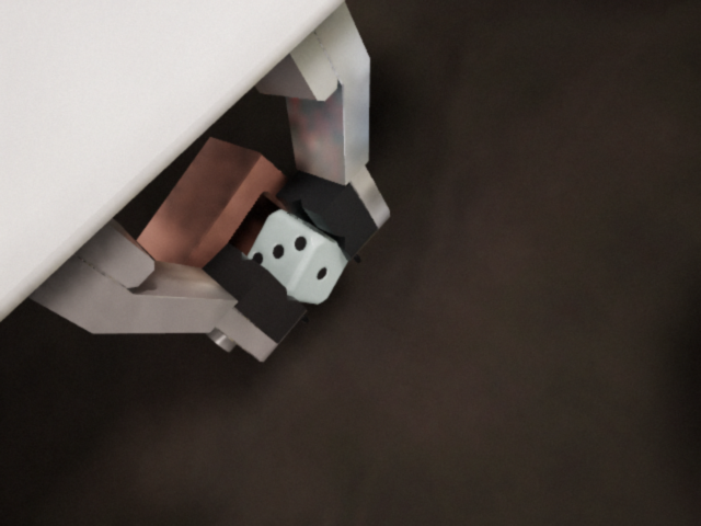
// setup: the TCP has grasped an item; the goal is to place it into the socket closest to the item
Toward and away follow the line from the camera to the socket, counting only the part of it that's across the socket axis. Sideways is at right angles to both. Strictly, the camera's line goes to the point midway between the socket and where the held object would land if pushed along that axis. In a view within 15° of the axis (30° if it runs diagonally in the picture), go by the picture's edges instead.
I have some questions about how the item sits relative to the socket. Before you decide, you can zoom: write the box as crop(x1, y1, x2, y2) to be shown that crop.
crop(180, 170, 330, 320)
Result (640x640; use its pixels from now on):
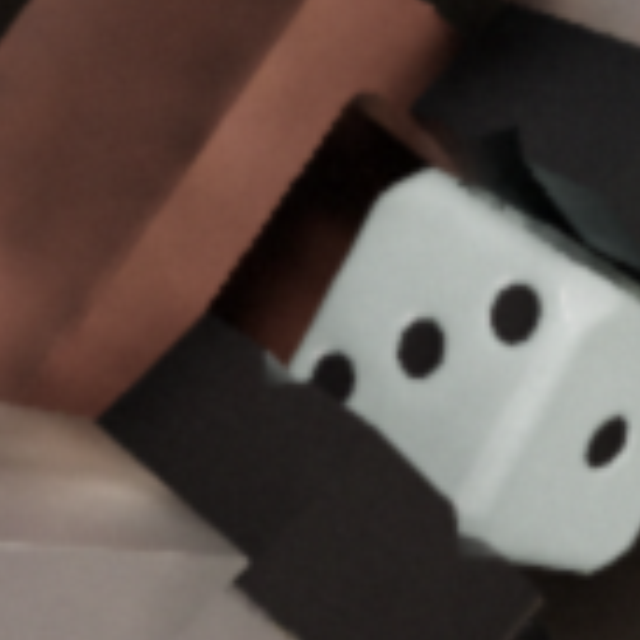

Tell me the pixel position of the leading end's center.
(417, 309)

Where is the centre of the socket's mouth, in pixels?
(380, 276)

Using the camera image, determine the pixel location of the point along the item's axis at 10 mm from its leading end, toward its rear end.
(536, 392)

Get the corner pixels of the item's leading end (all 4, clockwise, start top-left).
(392, 147), (563, 220), (439, 448), (254, 408)

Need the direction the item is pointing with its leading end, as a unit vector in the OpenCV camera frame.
[-0.72, -0.47, 0.50]

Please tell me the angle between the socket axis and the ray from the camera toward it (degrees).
35.1

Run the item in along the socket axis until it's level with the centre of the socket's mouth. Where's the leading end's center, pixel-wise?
(373, 283)

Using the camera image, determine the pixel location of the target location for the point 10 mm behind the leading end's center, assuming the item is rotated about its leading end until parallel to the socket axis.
(516, 366)

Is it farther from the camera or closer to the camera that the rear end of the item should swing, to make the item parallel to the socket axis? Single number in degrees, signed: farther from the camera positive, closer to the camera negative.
-13.7

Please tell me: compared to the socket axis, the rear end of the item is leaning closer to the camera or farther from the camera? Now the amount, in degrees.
13.7° farther

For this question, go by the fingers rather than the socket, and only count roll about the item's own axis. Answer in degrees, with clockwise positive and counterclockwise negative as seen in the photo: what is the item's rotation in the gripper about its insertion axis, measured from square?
-22.7°

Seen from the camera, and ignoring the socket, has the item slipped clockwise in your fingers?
No

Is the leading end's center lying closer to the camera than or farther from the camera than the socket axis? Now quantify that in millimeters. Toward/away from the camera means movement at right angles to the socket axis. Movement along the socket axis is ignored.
0.2 mm closer

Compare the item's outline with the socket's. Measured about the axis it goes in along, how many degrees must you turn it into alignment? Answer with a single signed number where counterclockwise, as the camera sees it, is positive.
-12.0 degrees

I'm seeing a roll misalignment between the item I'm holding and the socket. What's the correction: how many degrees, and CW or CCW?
12.0° CW

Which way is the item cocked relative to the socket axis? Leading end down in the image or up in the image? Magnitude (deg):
4.1° up

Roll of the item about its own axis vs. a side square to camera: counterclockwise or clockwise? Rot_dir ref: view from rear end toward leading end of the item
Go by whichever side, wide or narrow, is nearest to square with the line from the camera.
Counterclockwise
